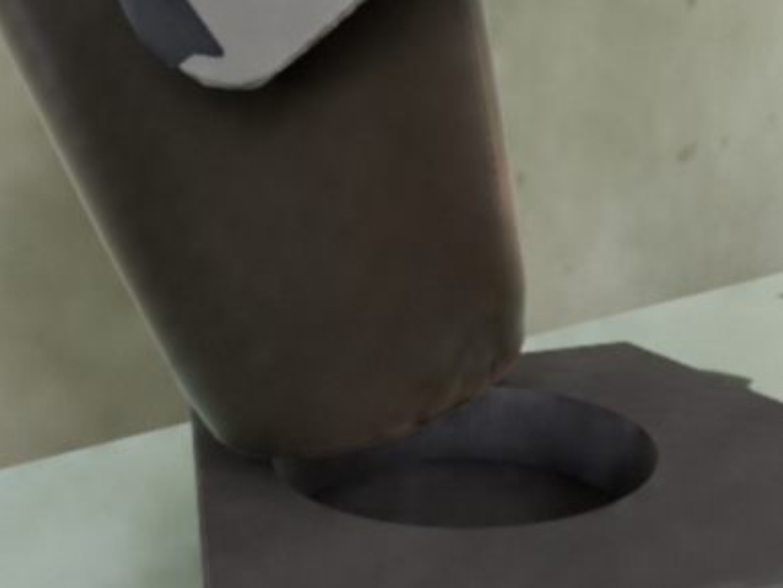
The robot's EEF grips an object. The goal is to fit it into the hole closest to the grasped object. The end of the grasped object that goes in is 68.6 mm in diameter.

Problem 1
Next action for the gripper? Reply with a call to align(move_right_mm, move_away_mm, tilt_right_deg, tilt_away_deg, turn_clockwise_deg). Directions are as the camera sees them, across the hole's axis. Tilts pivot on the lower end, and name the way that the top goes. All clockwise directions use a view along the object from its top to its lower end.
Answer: align(17.6, -12.7, 14, 7, 0)
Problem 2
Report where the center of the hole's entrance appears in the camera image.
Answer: (459, 440)
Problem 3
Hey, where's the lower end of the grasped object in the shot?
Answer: (366, 376)
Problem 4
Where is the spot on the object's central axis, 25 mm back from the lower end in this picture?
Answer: (326, 254)
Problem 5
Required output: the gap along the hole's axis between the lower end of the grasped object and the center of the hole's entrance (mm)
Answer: 9.2
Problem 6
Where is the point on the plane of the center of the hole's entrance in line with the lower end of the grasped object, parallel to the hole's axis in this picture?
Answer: (368, 420)
